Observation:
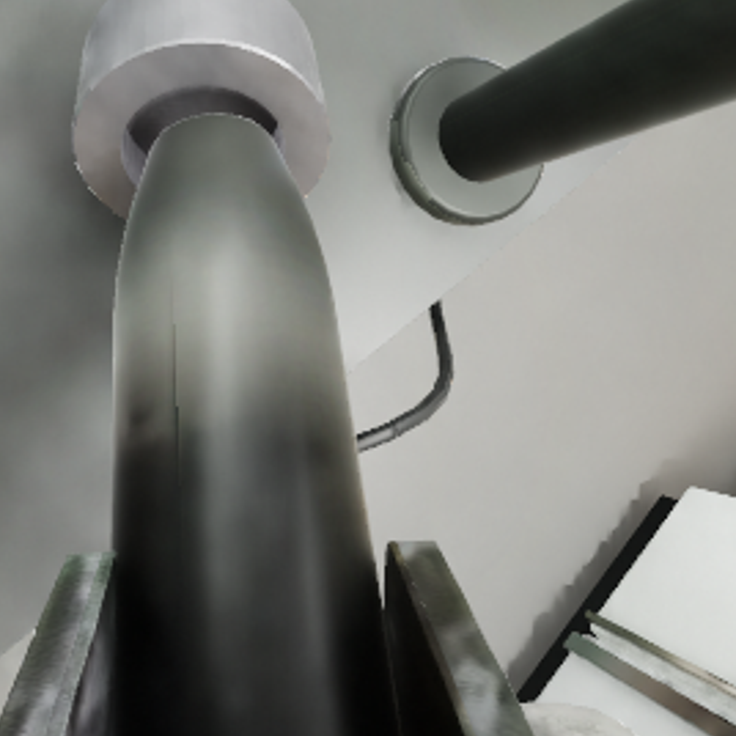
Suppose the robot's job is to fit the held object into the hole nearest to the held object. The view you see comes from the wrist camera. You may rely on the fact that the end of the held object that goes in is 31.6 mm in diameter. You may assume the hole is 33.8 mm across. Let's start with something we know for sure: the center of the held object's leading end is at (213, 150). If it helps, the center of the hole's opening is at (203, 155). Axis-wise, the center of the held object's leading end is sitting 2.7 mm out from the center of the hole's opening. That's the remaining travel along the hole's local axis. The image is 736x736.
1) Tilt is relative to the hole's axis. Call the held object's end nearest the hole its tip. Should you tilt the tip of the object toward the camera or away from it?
away
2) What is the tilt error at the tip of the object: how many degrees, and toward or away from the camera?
11° toward the camera
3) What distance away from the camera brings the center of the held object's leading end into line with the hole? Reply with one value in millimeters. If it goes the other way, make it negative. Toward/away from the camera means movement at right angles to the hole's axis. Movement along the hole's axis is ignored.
3.4
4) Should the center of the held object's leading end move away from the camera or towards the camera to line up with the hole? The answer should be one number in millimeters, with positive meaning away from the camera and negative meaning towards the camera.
3.4
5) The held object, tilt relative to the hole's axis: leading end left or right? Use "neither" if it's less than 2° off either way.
neither
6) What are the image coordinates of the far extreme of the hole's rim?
(206, 212)
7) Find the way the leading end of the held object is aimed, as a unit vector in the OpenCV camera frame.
[-0.09, -0.89, 0.44]
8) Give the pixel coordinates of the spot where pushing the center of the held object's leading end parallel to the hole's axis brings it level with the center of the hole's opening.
(212, 141)
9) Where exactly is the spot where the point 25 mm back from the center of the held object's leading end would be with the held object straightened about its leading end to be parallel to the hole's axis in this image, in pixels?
(218, 245)
